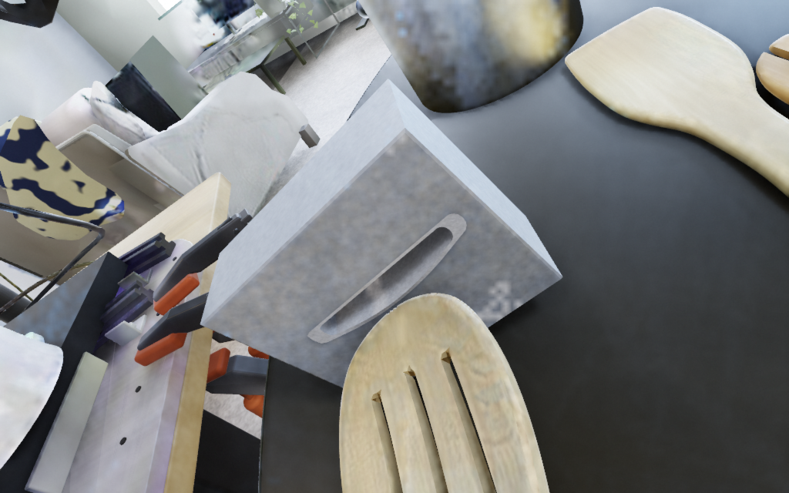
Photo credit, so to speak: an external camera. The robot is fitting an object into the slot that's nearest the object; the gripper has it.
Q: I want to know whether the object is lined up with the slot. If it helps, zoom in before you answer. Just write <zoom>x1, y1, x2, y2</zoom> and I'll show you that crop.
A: <zoom>220, 143, 570, 493</zoom>
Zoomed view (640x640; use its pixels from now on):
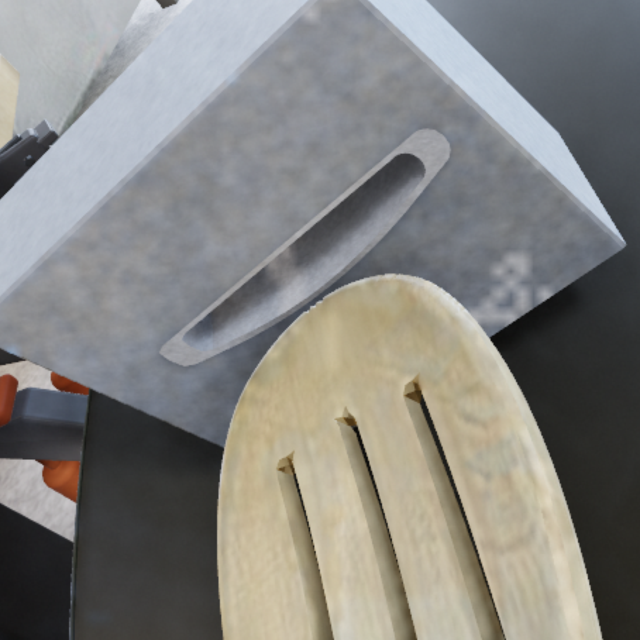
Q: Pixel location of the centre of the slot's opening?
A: (306, 266)
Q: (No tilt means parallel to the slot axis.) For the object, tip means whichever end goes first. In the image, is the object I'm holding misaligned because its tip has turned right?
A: No
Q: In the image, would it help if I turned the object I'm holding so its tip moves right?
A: Yes
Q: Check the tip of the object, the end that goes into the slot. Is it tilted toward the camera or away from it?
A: Toward the camera
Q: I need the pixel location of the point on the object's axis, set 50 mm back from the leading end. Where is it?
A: (385, 592)
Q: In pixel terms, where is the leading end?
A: (316, 306)
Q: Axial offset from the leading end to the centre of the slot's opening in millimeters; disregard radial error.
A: 6.0 mm
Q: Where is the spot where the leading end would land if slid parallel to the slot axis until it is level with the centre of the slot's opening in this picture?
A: (312, 282)
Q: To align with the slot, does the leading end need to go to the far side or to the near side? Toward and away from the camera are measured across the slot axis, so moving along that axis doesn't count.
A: near side
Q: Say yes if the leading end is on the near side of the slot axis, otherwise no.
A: no
